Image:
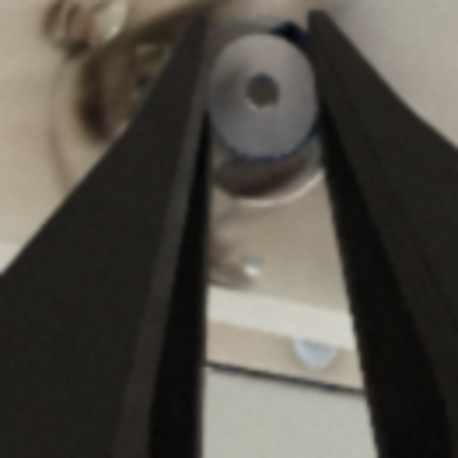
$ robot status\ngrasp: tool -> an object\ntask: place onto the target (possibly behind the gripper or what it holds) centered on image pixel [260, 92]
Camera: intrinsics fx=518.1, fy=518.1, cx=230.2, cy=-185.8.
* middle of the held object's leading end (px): [261, 100]
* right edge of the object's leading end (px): [313, 99]
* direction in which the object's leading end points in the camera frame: [0.04, 0.62, 0.79]
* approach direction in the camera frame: [0.03, 0.58, 0.82]
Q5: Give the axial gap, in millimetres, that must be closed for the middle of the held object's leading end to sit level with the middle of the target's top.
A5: Hard to tell when looking along the axis: about 0 to 5 mm. A side view would settle it.
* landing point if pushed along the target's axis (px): [261, 100]
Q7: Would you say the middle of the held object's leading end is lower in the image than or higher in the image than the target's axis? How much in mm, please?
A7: lower, 2 mm
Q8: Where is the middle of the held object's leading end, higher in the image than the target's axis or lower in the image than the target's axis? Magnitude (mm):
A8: lower, 2 mm
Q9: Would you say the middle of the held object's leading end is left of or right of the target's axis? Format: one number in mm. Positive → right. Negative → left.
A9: 0
